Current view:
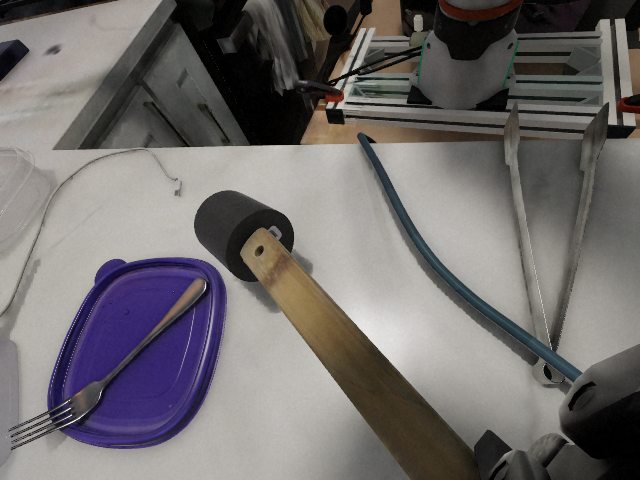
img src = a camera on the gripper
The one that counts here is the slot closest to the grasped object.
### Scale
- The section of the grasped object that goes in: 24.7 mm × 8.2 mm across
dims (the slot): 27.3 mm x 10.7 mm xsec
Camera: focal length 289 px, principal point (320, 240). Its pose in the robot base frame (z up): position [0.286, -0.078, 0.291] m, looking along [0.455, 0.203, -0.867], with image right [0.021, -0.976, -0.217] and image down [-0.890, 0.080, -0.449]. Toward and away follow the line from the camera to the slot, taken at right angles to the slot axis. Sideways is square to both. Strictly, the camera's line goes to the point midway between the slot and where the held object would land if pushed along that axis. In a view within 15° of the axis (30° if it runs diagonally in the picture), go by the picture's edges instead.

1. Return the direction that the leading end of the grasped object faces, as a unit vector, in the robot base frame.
[0.71, 0.64, -0.29]
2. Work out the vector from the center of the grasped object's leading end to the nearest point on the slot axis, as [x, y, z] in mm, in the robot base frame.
[-0.7, -4.6, -12.7]
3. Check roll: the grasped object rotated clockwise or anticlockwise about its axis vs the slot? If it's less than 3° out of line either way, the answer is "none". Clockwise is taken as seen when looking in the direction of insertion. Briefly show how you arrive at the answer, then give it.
Across its leading end, its midline runs from (244, 250) to (260, 230)
Matched to the slot, that would run from (242, 248) to (261, 231)
So it's rolled about 10° anticlockwise
Final answer: Anticlockwise
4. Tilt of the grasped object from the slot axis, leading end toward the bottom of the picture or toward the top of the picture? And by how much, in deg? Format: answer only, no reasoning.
Up, 9°
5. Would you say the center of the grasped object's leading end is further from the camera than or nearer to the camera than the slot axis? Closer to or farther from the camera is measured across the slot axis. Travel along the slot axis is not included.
Nearer
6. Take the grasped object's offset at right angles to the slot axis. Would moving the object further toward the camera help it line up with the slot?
No
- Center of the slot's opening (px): (262, 246)
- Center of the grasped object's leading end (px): (252, 240)
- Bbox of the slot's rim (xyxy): [245, 228, 279, 265]
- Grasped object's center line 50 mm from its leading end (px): (285, 280)
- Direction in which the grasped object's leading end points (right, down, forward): [-0.55, -0.45, 0.71]
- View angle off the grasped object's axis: 36°
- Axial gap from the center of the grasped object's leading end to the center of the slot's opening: 3.3 mm
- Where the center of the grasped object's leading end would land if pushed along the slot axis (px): (249, 238)
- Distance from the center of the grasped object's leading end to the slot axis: 13.5 mm
